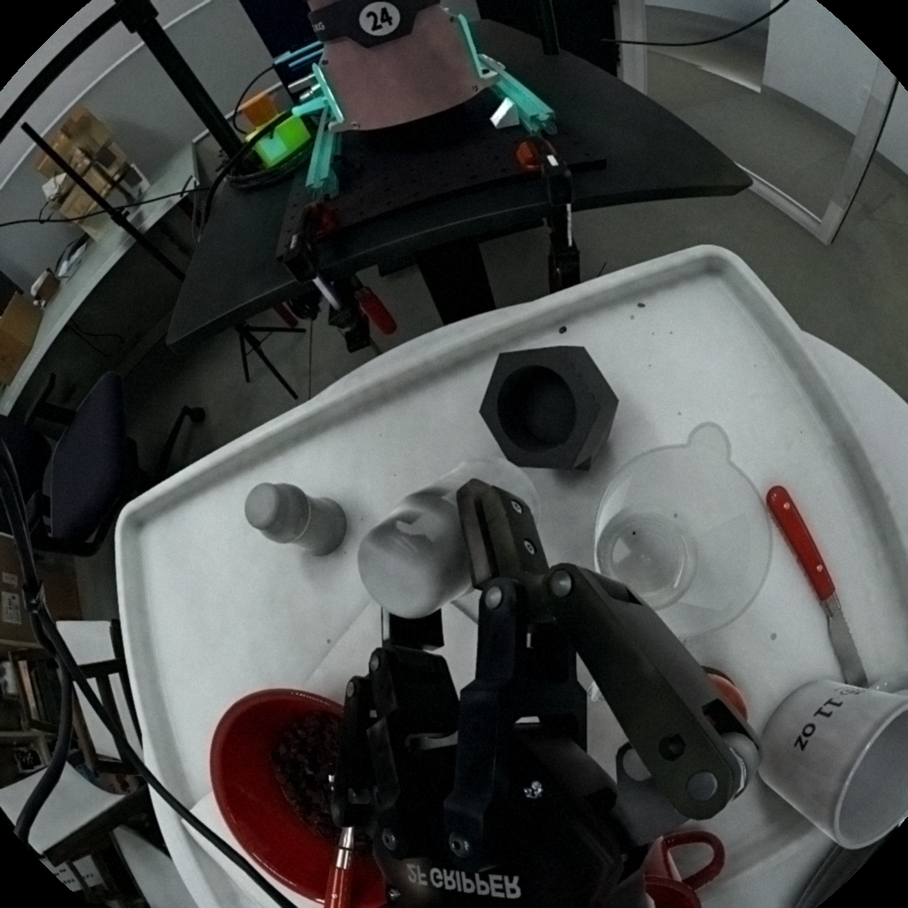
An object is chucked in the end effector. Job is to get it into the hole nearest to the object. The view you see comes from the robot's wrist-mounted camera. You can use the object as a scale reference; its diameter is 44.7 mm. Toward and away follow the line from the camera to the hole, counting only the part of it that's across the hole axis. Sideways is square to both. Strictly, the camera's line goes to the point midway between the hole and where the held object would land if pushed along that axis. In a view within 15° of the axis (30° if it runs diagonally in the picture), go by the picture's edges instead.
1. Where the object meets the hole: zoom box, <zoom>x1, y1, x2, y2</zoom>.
<zoom>210, 250, 630, 670</zoom>
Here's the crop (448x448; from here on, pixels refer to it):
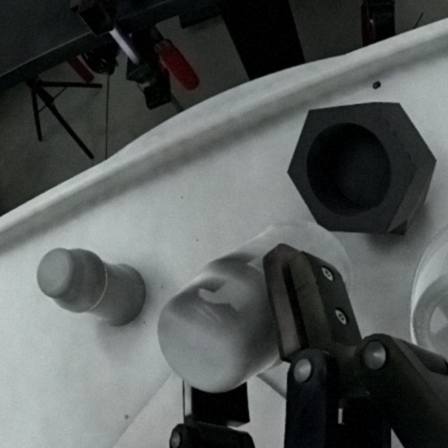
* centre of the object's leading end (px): (299, 272)
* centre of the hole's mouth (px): (346, 170)
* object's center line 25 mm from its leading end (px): (271, 294)
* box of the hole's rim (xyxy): [306, 122, 390, 216]
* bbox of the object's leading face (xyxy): [251, 218, 352, 324]
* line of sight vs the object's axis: 30°
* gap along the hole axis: 48.0 mm
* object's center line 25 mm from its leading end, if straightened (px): (260, 295)
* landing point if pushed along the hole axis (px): (353, 241)
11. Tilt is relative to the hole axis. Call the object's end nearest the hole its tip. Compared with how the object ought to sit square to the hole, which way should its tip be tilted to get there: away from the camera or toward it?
Toward it
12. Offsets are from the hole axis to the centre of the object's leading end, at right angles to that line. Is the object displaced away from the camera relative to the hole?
Yes
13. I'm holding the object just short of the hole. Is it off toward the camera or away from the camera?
It's off away from the camera.
